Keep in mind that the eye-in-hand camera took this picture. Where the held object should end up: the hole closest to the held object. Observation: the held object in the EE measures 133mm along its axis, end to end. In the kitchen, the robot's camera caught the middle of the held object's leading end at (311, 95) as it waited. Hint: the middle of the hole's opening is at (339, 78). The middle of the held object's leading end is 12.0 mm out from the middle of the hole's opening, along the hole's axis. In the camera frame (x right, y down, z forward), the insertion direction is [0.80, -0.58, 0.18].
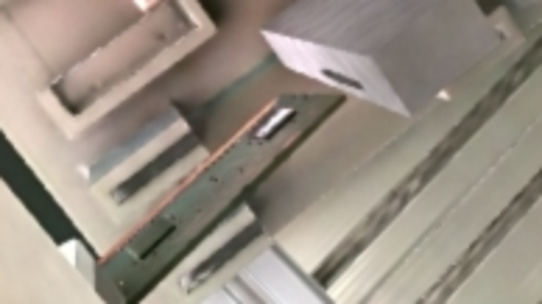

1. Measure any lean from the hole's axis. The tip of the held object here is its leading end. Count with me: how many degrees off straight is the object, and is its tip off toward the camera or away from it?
13 degrees, away from the camera.

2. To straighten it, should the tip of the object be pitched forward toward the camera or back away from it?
The tip should be pitched forward toward the camera.

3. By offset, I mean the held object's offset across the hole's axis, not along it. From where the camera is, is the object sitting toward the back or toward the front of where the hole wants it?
front

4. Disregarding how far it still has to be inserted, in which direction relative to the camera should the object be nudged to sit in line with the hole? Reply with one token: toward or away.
away

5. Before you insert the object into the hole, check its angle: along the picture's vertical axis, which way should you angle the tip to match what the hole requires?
Down

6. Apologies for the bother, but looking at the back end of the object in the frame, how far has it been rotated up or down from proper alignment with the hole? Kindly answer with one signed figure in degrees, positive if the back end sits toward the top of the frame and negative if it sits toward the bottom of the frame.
-5°

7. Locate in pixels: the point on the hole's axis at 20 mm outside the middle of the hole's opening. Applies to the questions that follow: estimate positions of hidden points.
(280, 124)

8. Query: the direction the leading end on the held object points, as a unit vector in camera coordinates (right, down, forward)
[0.71, -0.58, 0.40]

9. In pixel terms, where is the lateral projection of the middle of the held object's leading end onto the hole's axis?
(304, 105)

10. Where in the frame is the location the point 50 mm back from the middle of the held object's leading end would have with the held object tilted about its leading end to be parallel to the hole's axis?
(134, 231)
